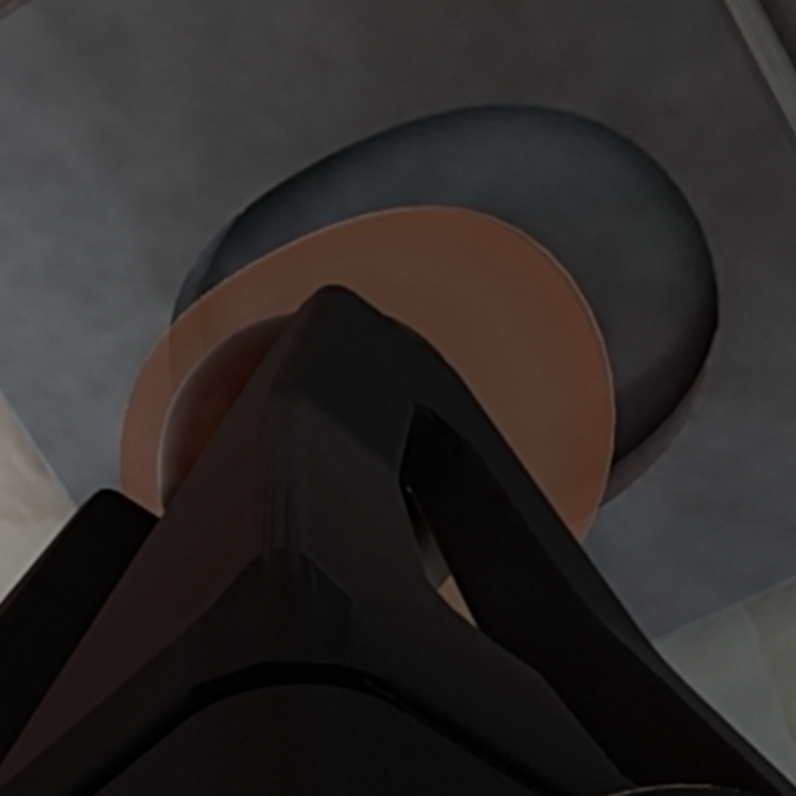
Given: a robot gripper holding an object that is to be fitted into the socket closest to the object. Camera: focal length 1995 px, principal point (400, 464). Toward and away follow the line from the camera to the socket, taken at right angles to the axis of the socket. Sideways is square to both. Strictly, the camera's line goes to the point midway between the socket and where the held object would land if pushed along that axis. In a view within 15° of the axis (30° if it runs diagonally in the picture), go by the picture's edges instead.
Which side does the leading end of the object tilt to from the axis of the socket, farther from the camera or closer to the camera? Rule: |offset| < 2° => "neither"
Farther

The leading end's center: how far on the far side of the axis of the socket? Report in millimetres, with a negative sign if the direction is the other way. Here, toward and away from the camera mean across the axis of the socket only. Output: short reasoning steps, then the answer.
Leading end at (353, 444), socket at (435, 340)
Gap along the axis ≈ 9.8 mm
Pushed straight in, it lands at (376, 407)
Its miss has a component of 88.0 px farther from the camera
Scale that way ≈ 10.46 px/mm
Offset = 88.0 / 10.46 = 8.4 mm
Answer: 8.4

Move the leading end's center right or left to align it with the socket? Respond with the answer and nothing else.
Right

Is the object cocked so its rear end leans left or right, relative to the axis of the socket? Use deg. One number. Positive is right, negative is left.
-25

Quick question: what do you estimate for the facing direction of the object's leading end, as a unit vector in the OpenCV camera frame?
[0.49, -0.03, 0.87]
